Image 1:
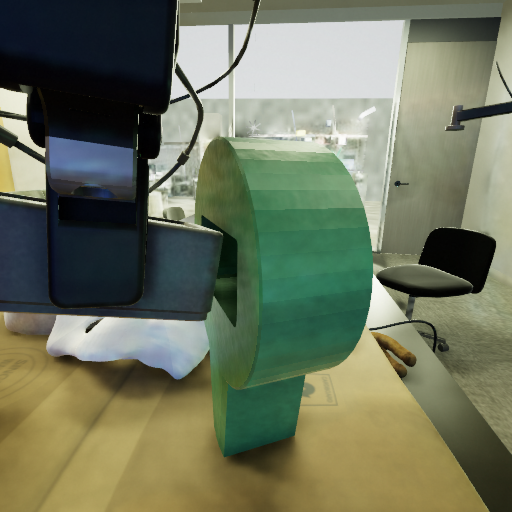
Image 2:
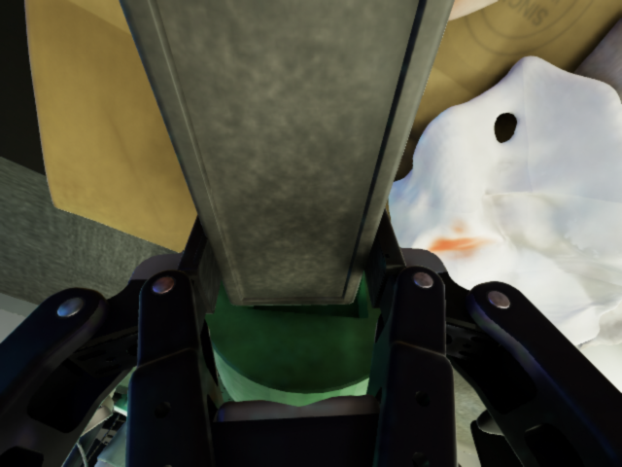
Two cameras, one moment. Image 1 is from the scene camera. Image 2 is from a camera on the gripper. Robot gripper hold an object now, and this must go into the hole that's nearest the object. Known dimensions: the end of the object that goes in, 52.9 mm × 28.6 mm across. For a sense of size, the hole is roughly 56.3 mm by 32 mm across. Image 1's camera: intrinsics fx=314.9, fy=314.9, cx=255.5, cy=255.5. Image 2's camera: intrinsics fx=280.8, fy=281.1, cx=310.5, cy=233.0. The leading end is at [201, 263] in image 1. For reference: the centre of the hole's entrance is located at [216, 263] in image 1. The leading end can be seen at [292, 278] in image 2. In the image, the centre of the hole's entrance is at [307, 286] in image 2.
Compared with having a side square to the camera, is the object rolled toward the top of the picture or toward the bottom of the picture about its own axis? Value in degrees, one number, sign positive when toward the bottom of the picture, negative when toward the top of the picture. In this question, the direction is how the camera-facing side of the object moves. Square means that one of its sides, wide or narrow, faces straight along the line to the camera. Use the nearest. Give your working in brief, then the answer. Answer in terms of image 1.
Across its leading end, its midline runs from [196, 298] to [207, 227]
Square to the camera, that would run from [197, 300] to [206, 227]
So it's rolled about 9° toward the bottom of the picture
=> 9
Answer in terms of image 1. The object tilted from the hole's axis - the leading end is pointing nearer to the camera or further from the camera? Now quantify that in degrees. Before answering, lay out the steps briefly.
If it were straight, the object would be seen about 79° from end-on
It's seen about 77° from end-on
Its back end leans 79 - 77 = 2° nearer to the camera, so its leading end points further from the camera
=> further, 2°
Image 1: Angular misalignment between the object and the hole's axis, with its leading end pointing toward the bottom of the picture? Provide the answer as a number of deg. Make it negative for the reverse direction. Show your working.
Leading end at [201, 263]
50 mm back along its center line: [47, 245]
If it were straight, that would be at [48, 276]
The difference has a component of 30.4 px toward the top of the picture
At about 3.11 px/mm, that's 30.4 / 3.11 = 9.8 mm
Its back end leans asin(9.8 / 50) = 11° that way, so its leading end points toward the bottom of the picture
=> 11
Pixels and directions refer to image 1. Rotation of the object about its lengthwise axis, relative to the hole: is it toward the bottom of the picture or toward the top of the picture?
up
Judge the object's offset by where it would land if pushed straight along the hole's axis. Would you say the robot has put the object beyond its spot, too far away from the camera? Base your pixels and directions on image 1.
No
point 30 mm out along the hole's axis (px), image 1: [137, 270]
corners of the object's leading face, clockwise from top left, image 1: [195, 223], [226, 233], [211, 321], [185, 283]
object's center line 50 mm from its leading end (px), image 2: [291, 196]
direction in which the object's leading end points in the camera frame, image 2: [-0.04, 0.65, 0.75]
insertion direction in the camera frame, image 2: [-0.04, 0.79, 0.61]
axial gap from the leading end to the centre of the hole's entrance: 7.2 mm
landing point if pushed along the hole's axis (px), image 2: [292, 289]
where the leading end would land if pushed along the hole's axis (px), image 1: [220, 262]
